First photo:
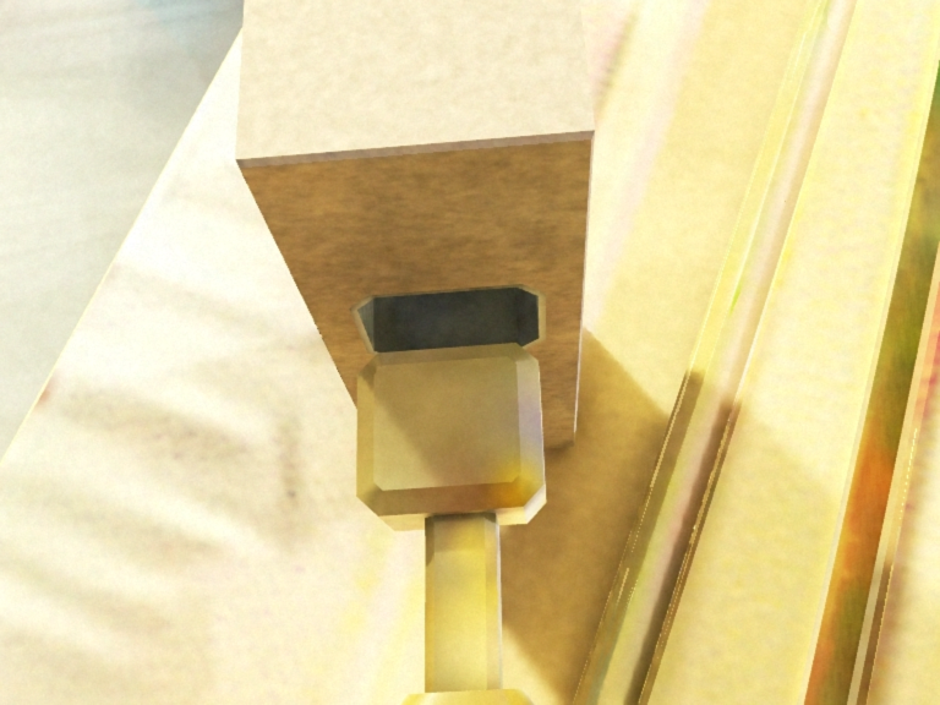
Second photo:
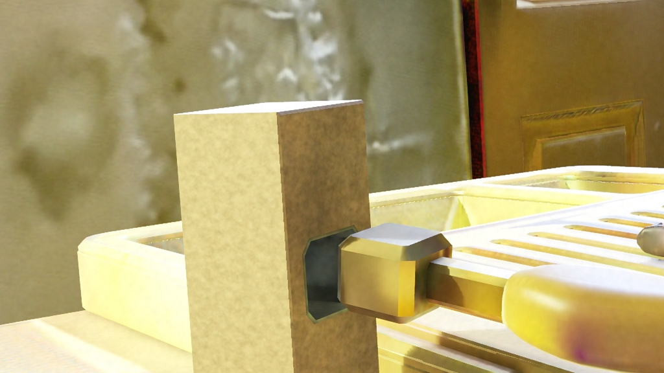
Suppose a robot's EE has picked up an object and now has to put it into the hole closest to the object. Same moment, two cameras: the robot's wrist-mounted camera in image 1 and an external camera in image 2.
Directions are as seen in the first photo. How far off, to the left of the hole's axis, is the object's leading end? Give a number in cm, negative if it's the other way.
0.02

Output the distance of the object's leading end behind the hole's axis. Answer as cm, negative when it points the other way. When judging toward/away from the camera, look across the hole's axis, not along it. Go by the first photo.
-0.31

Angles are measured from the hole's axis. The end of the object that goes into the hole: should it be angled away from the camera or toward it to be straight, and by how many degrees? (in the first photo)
Away from the camera, 6°

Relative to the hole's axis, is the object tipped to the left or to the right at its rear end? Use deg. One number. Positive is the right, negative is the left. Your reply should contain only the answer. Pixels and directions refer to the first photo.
0

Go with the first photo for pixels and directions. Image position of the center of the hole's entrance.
(451,324)

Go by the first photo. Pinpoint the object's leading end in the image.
(451,362)

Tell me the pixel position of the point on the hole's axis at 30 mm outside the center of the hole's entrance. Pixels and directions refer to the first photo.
(459,513)

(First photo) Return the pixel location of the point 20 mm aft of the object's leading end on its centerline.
(457,495)

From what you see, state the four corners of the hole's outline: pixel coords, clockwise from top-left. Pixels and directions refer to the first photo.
(353,299), (537,285), (539,347), (376,358)

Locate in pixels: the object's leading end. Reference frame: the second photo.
(358,263)

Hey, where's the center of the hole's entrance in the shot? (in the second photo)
(334,273)

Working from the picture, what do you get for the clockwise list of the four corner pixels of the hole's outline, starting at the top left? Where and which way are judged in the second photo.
(303,243), (358,226), (362,301), (309,323)

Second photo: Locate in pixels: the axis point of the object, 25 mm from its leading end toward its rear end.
(440,279)

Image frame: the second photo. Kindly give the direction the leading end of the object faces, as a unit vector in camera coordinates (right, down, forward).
[-0.83, -0.12, 0.54]

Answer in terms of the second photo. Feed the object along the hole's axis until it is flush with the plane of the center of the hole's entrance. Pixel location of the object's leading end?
(333,262)

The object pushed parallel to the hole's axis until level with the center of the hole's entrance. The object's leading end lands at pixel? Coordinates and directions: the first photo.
(449,315)

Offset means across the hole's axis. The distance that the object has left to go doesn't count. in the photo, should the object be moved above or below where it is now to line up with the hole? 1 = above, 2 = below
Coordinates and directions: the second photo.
2

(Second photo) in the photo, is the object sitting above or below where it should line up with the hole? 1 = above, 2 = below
1
